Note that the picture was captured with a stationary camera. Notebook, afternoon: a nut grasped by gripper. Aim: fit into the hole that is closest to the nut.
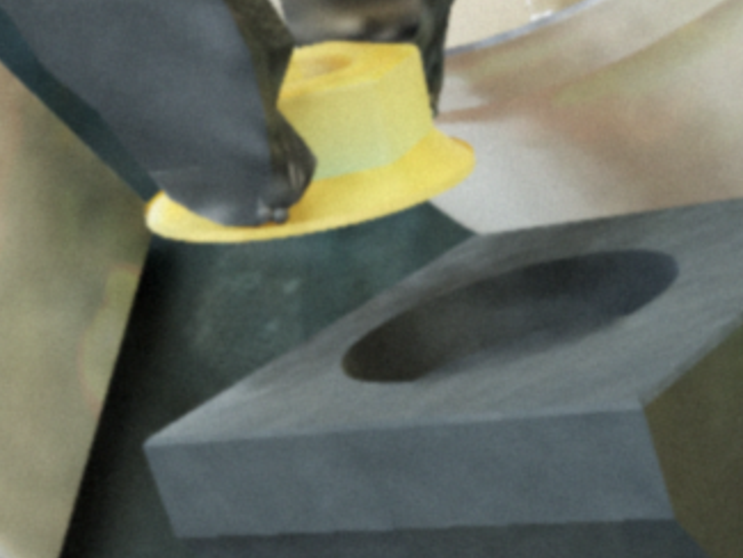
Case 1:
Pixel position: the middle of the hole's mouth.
(509, 313)
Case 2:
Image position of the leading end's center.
(312, 189)
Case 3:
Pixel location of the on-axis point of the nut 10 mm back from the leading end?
(293, 95)
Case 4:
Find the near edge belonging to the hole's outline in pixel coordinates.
(530, 355)
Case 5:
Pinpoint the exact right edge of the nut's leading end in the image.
(474, 158)
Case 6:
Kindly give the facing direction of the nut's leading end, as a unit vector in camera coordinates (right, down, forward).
[0.15, 0.93, 0.34]
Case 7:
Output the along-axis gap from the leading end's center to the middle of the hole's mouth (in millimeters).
17
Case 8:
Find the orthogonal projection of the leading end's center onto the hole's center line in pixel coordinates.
(461, 155)
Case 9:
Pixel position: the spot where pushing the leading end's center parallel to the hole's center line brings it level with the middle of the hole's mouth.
(362, 341)
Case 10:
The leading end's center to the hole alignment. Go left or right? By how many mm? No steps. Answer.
16 mm right
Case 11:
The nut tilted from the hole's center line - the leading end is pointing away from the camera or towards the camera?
Away
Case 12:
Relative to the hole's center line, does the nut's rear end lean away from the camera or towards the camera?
Towards
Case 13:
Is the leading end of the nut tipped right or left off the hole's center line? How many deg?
7° left
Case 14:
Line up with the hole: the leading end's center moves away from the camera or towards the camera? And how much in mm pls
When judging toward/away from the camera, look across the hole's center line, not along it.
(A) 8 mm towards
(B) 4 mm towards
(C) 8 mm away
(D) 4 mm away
A
